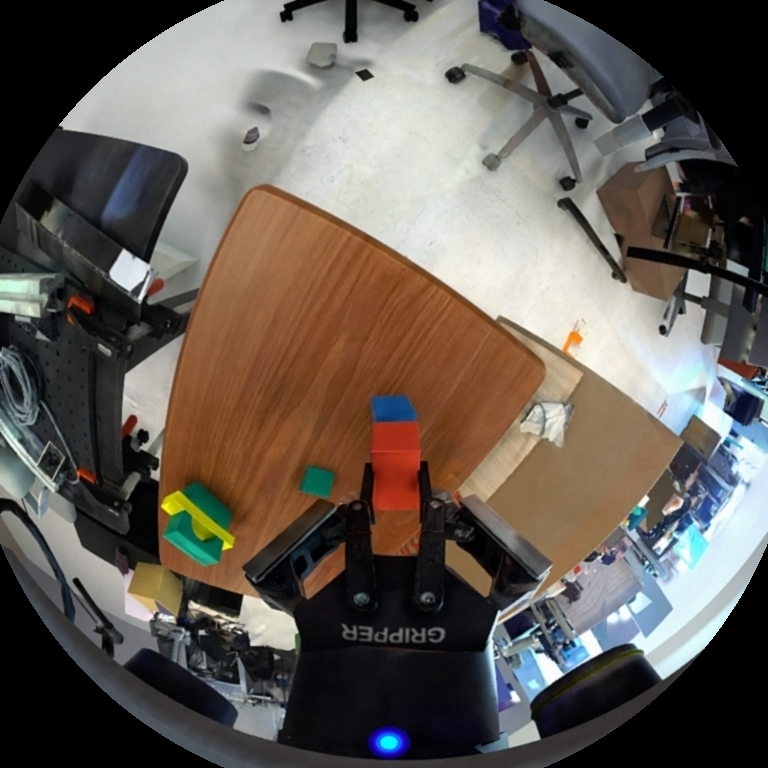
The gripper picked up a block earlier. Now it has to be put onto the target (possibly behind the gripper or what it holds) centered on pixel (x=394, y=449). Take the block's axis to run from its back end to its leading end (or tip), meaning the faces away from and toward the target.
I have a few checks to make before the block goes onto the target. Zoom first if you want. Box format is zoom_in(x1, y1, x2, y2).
zoom_in(330, 400, 450, 520)
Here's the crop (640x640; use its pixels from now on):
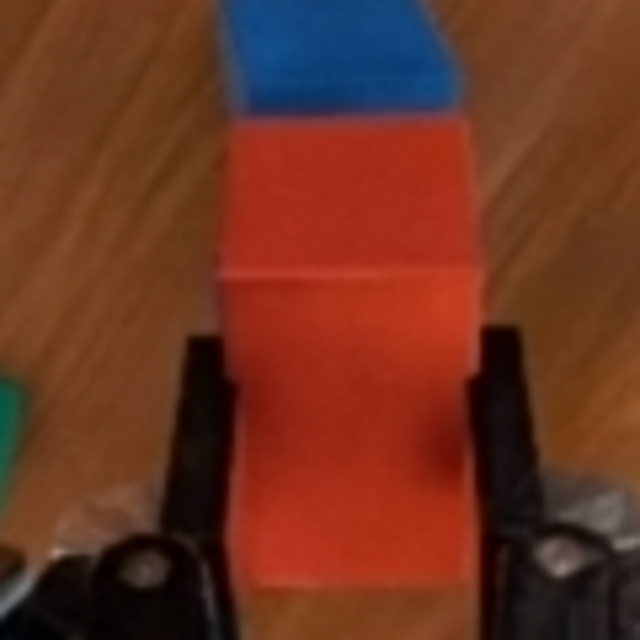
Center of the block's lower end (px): (354, 286)
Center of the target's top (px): (344, 262)
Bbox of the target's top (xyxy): [237, 73, 466, 424]
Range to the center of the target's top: 21.6 cm
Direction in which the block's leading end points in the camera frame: [0.03, -0.50, 0.86]
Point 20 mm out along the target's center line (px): (376, 355)
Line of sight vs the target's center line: 40.4°
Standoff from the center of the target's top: 7.4 mm
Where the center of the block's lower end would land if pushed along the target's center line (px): (343, 253)
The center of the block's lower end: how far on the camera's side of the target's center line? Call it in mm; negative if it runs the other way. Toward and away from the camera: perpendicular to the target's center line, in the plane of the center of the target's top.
1.7
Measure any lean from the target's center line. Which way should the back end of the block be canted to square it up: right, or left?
It should be canted right.
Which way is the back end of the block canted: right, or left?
It's canted left.
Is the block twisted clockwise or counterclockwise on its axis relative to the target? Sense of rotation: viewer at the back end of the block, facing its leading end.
Counterclockwise
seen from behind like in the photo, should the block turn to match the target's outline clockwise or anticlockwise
clockwise
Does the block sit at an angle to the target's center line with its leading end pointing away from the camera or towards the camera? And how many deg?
Towards, 1.2°
